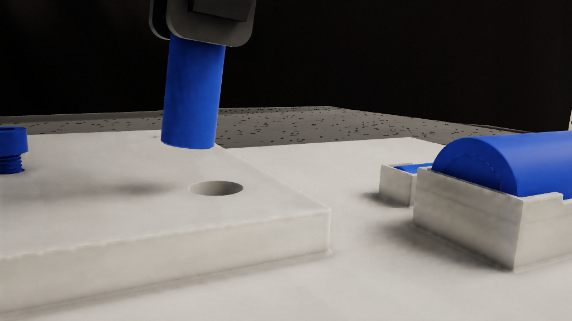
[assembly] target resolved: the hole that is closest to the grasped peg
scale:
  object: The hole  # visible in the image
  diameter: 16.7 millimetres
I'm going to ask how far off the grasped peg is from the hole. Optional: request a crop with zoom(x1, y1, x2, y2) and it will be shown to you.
zoom(70, 20, 320, 270)
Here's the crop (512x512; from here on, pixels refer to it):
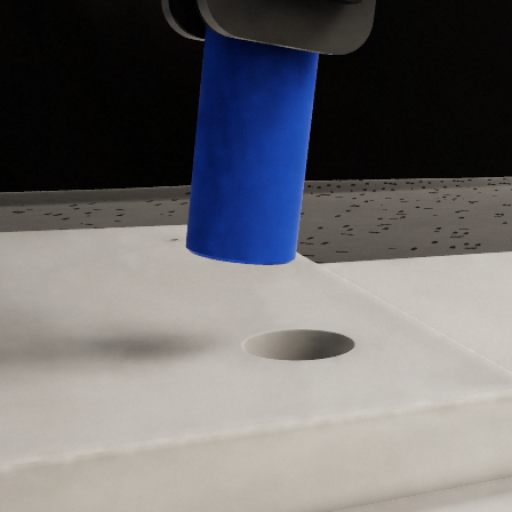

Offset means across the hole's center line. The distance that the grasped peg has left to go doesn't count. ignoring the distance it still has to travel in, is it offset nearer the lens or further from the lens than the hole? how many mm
nearer the lens, 2.4 mm

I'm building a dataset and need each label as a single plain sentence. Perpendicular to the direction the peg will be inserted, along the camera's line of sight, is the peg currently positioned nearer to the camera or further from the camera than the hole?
It is positioned nearer to the camera.

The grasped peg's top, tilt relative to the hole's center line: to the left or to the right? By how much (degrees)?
right, 6.5 degrees

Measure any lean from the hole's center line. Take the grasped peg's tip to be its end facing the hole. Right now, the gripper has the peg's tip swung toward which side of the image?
Left

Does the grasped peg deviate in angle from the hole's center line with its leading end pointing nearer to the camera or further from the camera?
nearer
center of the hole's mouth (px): [298, 343]
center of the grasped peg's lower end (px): [240, 254]
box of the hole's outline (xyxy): [243, 328, 354, 359]
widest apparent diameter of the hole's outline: 111 px
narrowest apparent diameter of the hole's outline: 31 px
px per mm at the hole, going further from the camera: 1.8
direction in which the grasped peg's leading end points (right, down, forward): [-0.14, 0.98, 0.17]

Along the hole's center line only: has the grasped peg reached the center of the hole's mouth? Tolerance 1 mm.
no
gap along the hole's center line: 14.3 mm
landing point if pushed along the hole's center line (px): [242, 349]
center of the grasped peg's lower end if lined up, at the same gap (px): [298, 251]
